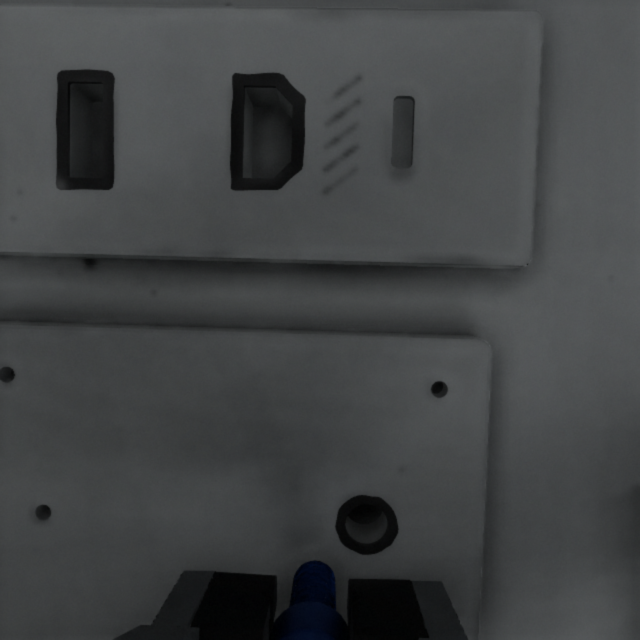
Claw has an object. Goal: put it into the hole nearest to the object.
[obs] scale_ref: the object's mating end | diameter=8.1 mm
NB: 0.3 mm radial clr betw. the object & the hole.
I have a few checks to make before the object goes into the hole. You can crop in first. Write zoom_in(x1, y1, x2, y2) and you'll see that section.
zoom_in(180, 380, 440, 640)
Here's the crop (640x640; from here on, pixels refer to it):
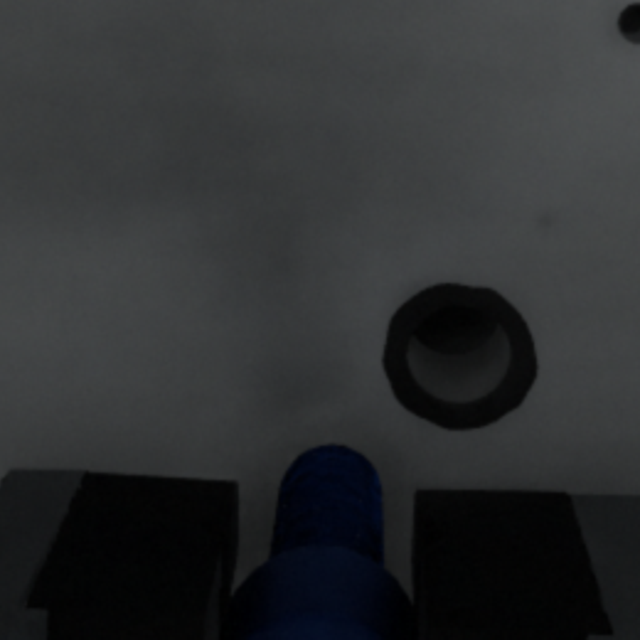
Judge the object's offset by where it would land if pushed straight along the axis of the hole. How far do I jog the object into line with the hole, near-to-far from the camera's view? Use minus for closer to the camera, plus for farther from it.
-7.4 mm
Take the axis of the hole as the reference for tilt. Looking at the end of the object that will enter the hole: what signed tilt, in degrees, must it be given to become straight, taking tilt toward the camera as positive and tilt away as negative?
5°
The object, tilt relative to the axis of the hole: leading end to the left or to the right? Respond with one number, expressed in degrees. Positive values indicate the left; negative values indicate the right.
1
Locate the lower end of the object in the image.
x=331, y=493
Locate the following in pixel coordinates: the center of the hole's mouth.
x=459, y=357
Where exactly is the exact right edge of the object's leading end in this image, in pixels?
x=383, y=492
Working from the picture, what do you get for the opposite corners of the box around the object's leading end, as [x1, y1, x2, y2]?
[279, 440, 382, 545]
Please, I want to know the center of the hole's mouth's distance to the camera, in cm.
11.4 cm
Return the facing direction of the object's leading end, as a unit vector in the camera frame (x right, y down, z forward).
[0.02, 0.04, 1.00]
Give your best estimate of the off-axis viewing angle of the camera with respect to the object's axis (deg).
25
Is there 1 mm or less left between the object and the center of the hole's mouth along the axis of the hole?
No
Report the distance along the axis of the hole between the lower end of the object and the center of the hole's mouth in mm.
7.6 mm
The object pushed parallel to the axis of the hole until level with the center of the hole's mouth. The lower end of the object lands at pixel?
x=334, y=443
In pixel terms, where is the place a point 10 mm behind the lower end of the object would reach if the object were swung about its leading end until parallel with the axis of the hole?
x=325, y=571
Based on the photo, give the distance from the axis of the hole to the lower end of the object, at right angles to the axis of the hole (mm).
13.0
